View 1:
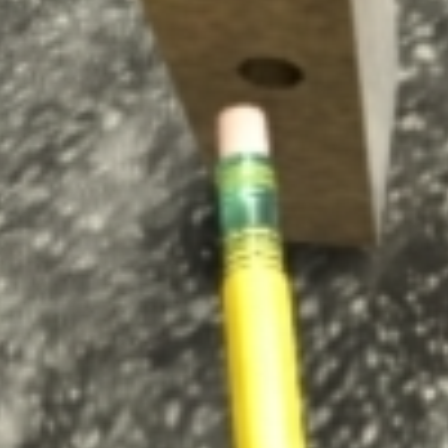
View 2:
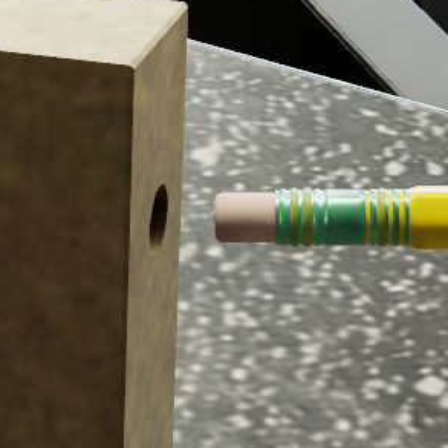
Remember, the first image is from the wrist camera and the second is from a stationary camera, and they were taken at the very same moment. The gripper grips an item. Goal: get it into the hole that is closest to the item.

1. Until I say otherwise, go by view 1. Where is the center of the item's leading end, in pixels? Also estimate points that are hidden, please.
(240, 115)
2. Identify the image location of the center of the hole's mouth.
(270, 73)
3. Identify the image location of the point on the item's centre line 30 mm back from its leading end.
(258, 324)
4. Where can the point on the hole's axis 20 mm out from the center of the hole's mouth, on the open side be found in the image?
(250, 207)
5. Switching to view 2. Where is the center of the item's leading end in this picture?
(215, 217)
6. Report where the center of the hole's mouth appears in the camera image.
(158, 219)
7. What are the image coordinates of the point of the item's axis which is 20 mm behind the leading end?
(377, 217)
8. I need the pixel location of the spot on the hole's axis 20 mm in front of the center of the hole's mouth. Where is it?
(313, 240)
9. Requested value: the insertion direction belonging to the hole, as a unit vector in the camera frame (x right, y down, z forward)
[-0.94, -0.11, 0.32]
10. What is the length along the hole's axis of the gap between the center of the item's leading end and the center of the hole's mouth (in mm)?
7.9 mm
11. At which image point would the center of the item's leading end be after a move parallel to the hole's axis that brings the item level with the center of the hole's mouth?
(153, 209)
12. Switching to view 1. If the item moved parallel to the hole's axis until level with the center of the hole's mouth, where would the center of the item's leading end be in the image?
(248, 64)
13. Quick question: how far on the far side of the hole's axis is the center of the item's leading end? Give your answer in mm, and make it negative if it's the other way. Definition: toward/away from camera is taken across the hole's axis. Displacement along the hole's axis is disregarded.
-1.8
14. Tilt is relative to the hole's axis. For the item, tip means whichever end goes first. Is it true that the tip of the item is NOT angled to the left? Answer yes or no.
no
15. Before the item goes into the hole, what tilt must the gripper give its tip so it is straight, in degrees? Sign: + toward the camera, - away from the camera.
+5.4°
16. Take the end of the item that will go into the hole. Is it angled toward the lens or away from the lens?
Away from the lens
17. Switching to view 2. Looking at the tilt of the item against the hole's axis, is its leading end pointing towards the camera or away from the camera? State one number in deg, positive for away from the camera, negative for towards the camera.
-10.0
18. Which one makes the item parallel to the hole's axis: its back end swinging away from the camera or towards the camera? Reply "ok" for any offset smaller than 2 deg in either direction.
Towards
